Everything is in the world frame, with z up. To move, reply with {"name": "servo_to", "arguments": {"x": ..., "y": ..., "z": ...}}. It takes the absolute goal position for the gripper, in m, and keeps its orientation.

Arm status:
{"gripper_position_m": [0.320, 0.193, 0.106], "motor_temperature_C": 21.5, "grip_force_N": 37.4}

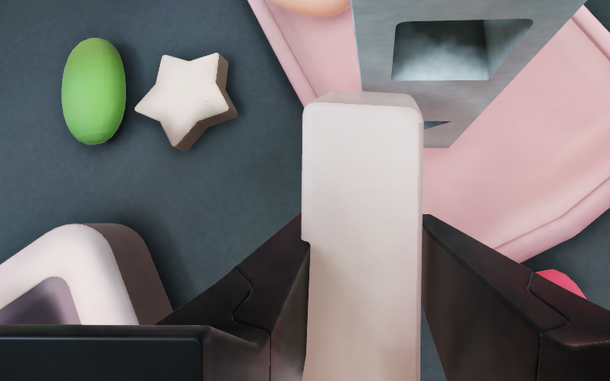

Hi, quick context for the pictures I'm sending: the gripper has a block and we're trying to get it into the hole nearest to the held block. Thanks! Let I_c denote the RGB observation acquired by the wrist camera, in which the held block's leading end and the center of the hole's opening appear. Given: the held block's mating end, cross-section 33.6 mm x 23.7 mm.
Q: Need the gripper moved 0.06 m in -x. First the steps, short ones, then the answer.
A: Now at [0.320, 0.193, 0.106]
Move by [-0.060, 0.000, 0.000]
x: 0.320 - 0.060 = 0.260
y: 0.193 + 0.000 = 0.193
z: 0.106 + 0.000 = 0.106
Answer: {"name": "servo_to", "arguments": {"x": 0.260, "y": 0.193, "z": 0.106}}

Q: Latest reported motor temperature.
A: 21.5 C
